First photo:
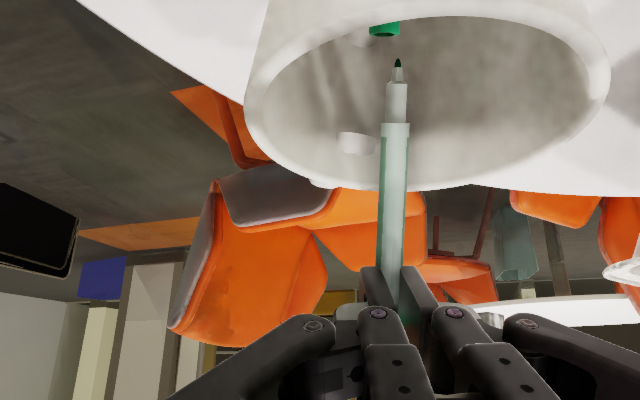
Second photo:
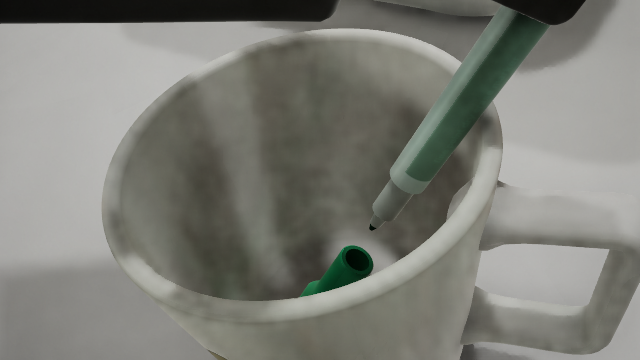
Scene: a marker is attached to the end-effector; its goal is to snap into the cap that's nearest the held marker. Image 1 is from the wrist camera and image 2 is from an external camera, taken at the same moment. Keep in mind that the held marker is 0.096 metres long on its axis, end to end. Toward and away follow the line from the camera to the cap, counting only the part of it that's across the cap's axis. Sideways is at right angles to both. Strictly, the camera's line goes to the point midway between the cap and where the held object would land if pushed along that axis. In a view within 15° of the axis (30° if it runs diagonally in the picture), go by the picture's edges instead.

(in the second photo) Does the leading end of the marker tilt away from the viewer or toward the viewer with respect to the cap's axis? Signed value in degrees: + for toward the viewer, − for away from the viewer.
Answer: 1
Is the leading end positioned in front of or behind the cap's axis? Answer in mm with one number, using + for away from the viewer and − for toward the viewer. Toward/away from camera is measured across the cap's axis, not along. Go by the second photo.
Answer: 5.0
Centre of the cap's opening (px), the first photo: [384, 34]
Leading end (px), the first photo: [398, 58]
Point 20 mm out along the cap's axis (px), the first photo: [380, 96]
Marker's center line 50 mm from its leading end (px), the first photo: [391, 202]
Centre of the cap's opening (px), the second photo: [357, 259]
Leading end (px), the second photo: [370, 229]
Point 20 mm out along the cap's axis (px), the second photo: [389, 216]
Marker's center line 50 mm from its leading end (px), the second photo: [468, 94]
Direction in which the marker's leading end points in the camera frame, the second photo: [-0.37, 0.65, 0.66]
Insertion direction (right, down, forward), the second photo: [-0.37, 0.64, 0.68]
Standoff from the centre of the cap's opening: 7.4 mm
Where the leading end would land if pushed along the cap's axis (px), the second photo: [359, 245]
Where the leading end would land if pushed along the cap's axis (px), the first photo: [399, 35]
